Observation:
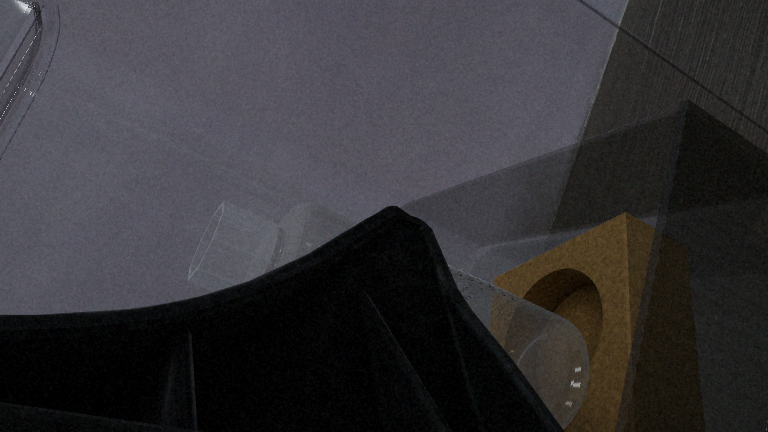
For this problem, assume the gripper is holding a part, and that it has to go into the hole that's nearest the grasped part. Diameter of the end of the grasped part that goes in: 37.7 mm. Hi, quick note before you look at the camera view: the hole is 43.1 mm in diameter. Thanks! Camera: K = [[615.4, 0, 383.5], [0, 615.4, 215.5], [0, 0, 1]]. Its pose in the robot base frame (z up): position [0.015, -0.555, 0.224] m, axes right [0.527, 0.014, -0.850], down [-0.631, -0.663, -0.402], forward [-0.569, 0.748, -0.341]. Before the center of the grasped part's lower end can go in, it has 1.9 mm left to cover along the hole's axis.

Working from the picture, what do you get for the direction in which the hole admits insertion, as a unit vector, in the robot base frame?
[0.00, 0.00, -1.00]
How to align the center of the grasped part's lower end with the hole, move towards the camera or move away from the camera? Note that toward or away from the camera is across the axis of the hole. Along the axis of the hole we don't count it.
Away
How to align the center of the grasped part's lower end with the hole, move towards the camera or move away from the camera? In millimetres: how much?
Away, 8 mm
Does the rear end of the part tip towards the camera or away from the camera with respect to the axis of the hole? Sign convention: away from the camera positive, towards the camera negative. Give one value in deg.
-1
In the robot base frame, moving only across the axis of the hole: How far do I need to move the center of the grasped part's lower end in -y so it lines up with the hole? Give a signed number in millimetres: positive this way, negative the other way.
-15
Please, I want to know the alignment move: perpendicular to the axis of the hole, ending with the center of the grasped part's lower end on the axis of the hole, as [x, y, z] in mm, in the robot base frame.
[3.8, 15.1, 0.0]
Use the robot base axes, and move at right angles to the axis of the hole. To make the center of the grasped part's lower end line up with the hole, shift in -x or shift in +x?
+x
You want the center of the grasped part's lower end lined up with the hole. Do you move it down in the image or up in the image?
Up
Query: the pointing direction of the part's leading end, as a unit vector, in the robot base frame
[-0.01, 0.01, -1.00]
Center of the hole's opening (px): [549, 333]
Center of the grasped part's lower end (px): [545, 379]
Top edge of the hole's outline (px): [574, 268]
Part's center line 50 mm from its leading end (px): [402, 321]
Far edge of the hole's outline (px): [510, 319]
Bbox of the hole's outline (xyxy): [503, 268, 602, 403]
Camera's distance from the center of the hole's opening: 20.0 cm
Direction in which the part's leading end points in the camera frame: [0.84, 0.40, 0.35]
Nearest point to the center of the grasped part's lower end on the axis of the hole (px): [544, 331]
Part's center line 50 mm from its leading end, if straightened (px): [401, 321]
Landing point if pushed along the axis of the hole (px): [549, 381]
